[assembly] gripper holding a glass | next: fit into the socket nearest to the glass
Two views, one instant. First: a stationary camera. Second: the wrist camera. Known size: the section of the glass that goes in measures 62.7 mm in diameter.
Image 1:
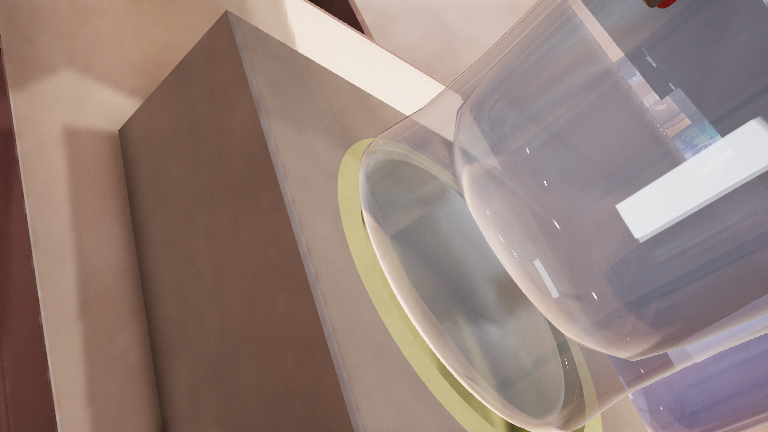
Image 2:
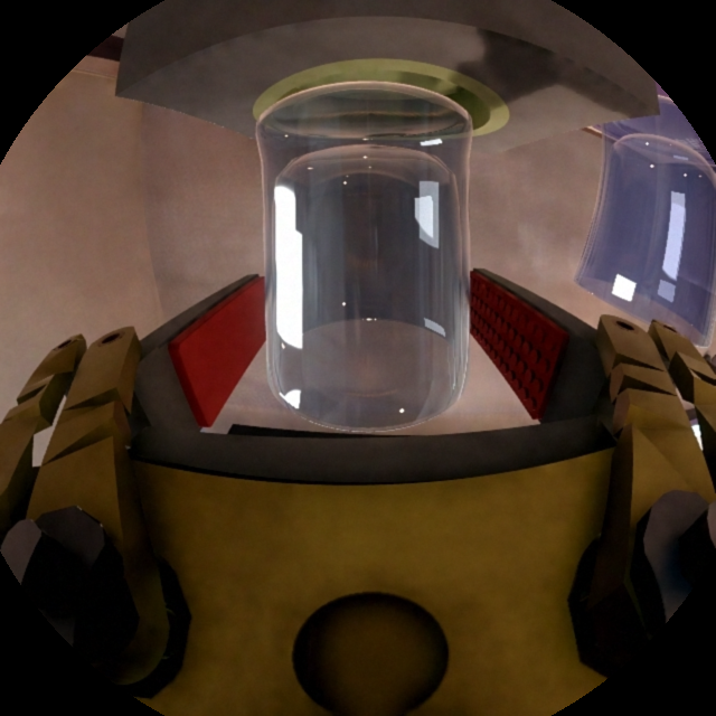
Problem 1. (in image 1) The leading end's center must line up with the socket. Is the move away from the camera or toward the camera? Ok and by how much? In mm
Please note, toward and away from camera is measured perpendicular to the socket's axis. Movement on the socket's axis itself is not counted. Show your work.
Image 1: leading end at (471, 280), socket at (480, 293)
Image 2: leading end at (364, 117), socket at (381, 114)
Let g be the gap along the axis, d the offset away from image 1's camera, and s the offset downward in image 1
s ≈ -3.1 mm
In image 1 it looks 0.0 mm out along the axis: 0.93 g + 0.38 d = 0.0
In image 2 it looks -5.0 mm across the axis (right is positive): 0.9 d + 0.44 s = -5.0
Solving: g = 1.7 mm, d = -4.0 mm
Answer: away, 4.0 mm
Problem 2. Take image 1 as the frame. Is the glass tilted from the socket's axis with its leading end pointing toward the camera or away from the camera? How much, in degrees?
toward, 1°
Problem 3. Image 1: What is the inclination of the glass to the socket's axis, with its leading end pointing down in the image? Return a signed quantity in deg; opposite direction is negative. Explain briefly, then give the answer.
Leading end at (471, 280)
50 mm back along its center line: (718, 114)
If it were straight, that would be at (715, 110)
The difference has a component of 5.0 px down in the image
At about 6.48 px/mm, that's 5.0 / 6.48 = 0.8 mm
Its back end leans asin(0.8 / 50) = 1° that way, so its leading end points up in the image
Answer: -1
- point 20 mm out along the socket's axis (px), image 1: (566, 235)
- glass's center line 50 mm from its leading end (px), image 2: (367, 270)
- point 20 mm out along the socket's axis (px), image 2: (381, 173)
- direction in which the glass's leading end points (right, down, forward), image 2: [-0.02, -0.85, -0.52]
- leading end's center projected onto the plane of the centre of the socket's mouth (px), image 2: (364, 113)
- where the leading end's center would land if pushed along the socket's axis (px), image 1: (464, 284)
